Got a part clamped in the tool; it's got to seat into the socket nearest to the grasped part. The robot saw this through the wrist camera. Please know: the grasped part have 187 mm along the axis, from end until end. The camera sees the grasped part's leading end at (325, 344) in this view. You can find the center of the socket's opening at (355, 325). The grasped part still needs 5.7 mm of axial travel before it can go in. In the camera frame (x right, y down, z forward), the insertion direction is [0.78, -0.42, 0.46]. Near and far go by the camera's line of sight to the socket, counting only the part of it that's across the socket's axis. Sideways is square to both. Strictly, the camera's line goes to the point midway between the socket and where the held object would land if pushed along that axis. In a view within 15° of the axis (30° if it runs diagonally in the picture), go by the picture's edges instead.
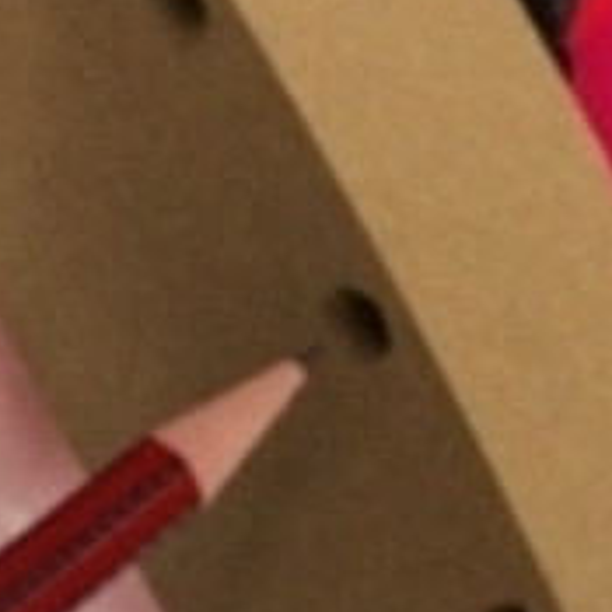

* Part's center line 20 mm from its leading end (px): (159, 483)
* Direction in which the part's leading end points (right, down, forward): [0.73, -0.50, 0.46]
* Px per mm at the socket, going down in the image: 11.6
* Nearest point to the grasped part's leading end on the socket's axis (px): (312, 355)
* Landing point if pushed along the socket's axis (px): (369, 314)
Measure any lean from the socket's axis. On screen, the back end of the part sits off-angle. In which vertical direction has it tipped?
Down
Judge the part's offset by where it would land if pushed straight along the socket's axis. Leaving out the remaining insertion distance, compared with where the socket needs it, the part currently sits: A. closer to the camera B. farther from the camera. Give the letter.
A
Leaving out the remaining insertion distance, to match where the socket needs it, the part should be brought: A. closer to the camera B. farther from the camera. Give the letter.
B
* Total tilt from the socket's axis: 5°
